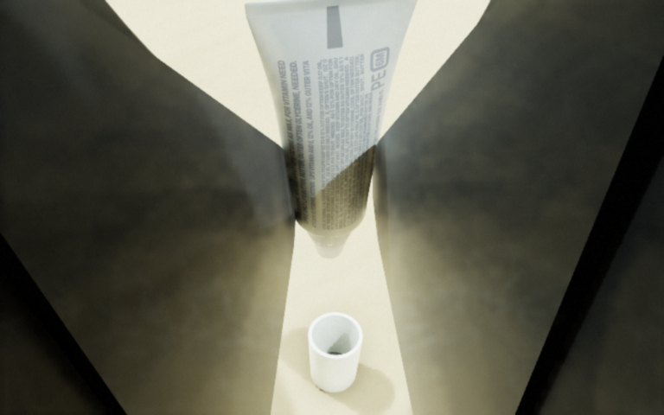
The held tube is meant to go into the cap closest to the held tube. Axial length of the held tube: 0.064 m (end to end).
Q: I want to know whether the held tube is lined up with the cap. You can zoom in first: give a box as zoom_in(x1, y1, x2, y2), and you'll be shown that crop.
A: zoom_in(130, 75, 470, 415)
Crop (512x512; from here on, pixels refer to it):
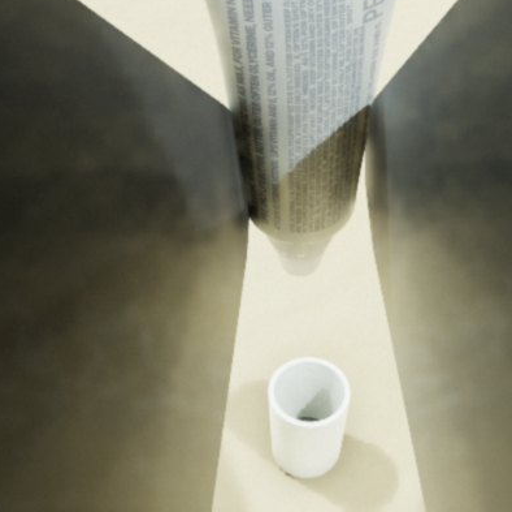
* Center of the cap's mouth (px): (309, 390)
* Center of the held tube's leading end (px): (300, 260)
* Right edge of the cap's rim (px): (344, 392)
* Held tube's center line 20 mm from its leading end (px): (301, 180)
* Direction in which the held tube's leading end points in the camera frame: [-0.01, 0.61, 0.79]
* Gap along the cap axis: 30.7 mm
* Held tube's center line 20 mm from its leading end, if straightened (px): (305, 160)
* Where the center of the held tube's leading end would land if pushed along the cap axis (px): (294, 377)
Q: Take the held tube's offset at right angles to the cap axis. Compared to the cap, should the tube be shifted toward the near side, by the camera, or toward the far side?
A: Toward the near side, 2.8 mm.
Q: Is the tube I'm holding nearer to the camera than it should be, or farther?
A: It's farther than it should be.
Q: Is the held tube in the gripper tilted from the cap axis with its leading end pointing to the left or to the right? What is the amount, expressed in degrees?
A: 1 degree right
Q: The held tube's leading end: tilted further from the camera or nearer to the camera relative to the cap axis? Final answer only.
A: Further
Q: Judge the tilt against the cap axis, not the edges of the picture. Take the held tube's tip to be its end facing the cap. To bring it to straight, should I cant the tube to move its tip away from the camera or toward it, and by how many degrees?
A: Tip toward the camera, 12°
